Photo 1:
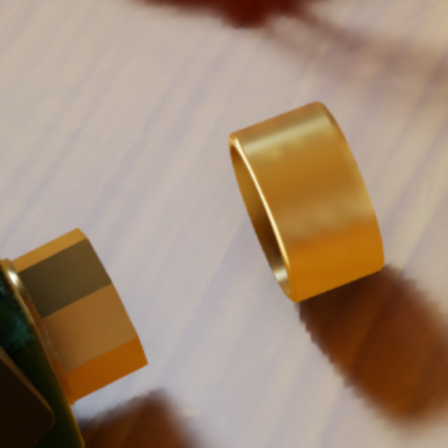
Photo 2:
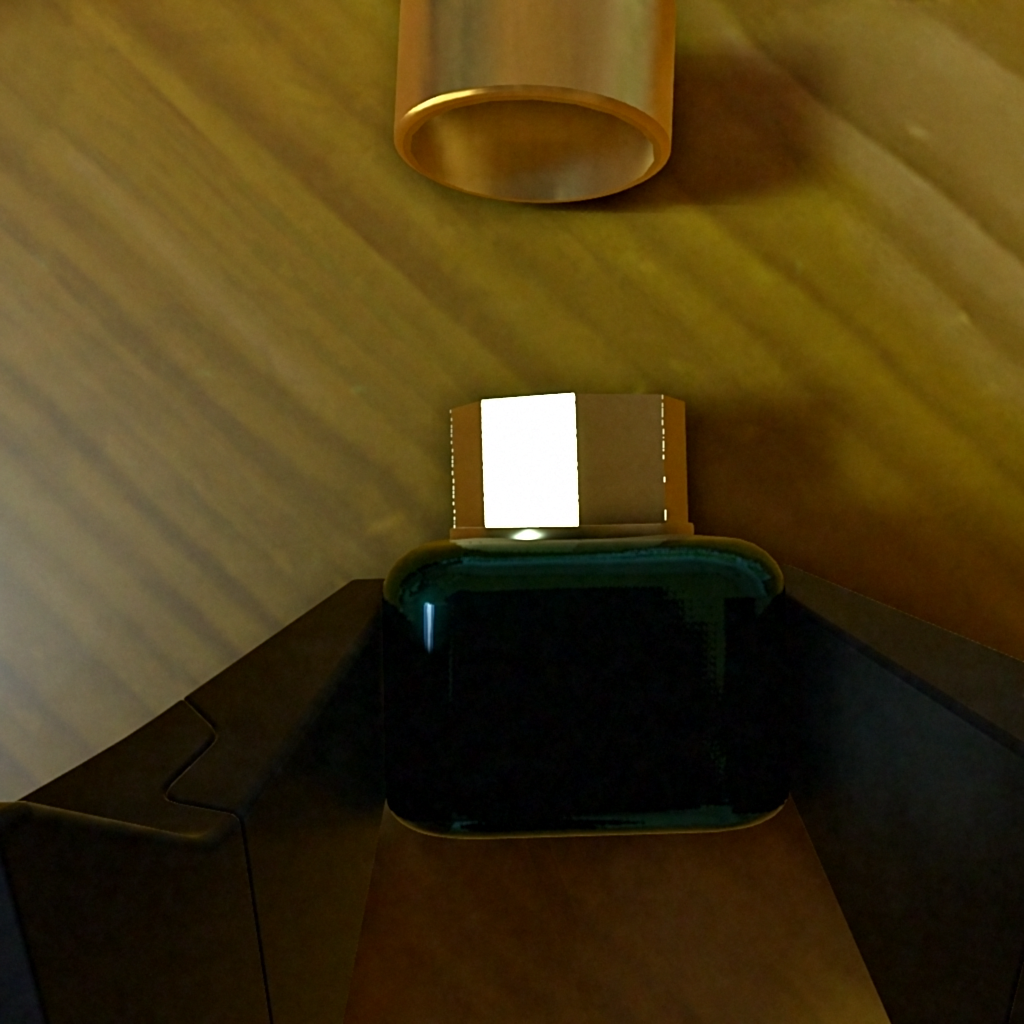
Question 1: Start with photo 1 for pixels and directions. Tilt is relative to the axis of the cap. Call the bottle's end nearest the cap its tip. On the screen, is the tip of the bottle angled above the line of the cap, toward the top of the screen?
Yes
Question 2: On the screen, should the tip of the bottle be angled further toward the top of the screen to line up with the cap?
No
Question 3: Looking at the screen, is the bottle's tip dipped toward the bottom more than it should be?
No
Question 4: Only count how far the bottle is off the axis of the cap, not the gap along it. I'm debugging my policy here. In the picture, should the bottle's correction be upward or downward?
Upward
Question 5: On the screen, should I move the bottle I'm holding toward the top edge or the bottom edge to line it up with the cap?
top
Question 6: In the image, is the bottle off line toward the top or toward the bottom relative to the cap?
Toward the bottom
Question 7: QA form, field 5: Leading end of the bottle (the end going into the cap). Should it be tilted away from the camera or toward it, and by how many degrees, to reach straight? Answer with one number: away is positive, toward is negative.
-2°
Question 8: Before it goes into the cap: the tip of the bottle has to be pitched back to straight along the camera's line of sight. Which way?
Toward the lens
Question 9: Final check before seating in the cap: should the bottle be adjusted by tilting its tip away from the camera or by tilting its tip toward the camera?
It should be adjusted by tilting its tip 2° toward the camera.
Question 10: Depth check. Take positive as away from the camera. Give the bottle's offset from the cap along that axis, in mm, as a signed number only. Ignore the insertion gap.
-4.1
